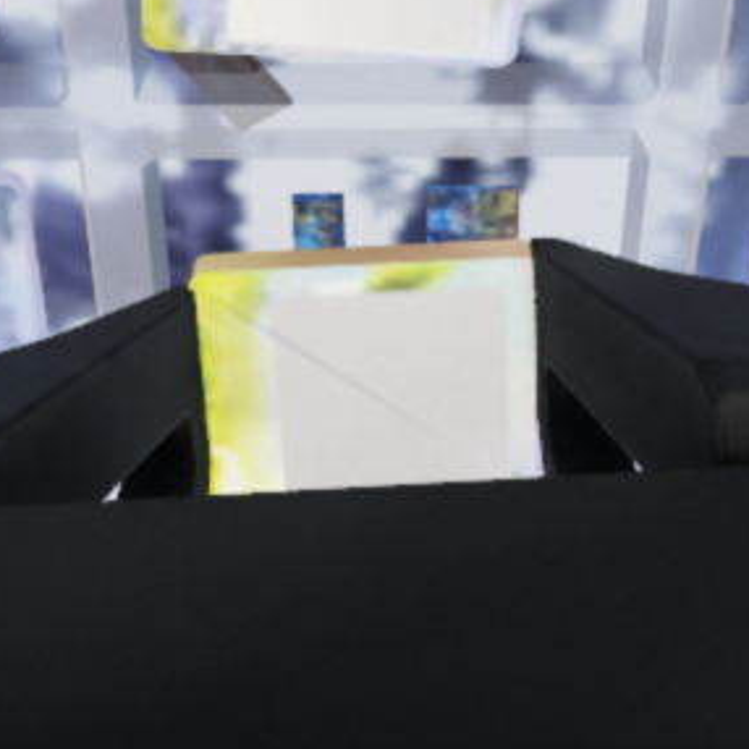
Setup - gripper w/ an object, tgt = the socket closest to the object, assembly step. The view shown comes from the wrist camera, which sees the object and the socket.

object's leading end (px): (370, 365)
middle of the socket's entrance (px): (395, 303)
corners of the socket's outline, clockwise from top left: (139, 158), (651, 155), (618, 429), (167, 435)
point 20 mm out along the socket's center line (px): (398, 466)
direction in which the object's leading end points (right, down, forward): [-0.03, -0.32, 0.95]
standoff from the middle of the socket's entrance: 4.3 mm
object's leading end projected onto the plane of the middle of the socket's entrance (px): (370, 333)
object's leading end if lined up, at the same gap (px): (396, 335)

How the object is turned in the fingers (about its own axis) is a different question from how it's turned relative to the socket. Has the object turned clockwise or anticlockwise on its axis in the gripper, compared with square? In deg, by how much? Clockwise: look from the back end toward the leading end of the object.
0°

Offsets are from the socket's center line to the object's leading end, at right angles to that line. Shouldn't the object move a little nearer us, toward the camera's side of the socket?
Yes

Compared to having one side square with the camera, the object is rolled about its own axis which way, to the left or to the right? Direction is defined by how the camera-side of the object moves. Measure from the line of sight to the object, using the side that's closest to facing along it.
left

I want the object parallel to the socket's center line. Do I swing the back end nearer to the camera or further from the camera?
further

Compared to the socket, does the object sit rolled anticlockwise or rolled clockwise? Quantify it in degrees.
anticlockwise, 3°

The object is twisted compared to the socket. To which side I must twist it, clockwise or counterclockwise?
Clockwise

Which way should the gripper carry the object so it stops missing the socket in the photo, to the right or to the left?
It should carry it to the right.

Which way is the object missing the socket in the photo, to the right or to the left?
It's missing it to the left.
